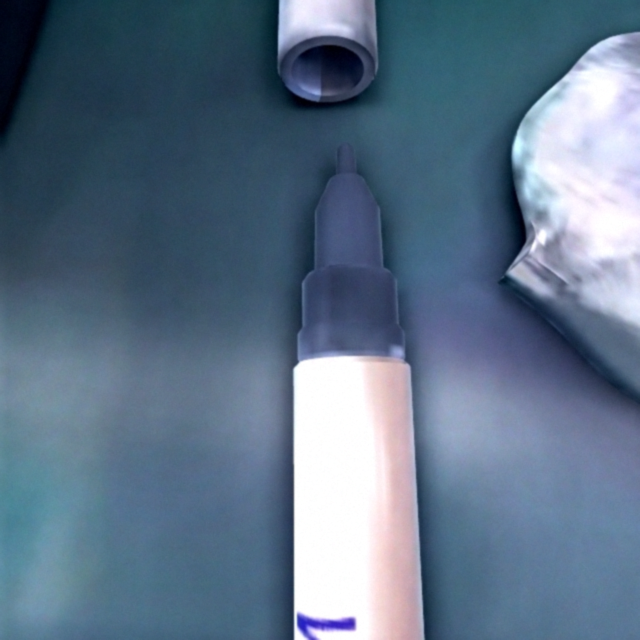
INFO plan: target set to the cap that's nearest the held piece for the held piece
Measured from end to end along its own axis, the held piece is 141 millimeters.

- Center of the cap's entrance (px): (327, 72)
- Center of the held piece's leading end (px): (345, 142)
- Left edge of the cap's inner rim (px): (291, 73)
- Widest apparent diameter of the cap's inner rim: 73 px
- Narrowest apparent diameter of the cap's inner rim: 51 px
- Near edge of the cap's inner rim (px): (326, 44)
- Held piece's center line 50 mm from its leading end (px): (354, 482)
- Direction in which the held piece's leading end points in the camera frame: [-0.01, -0.98, 0.20]
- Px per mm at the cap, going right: 6.5
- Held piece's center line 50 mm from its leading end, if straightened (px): (351, 481)
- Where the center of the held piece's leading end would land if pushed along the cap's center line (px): (344, 80)

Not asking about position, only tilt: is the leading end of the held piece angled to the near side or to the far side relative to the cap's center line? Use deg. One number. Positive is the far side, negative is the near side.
0.6

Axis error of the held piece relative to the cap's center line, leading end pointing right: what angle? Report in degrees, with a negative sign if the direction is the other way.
-0.4

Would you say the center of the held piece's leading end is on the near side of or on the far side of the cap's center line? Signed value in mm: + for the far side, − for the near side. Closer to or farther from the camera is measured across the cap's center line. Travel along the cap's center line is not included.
2.1

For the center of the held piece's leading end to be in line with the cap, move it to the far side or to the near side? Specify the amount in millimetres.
Near side, 2.1 mm
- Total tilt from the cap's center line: 0.7 deg
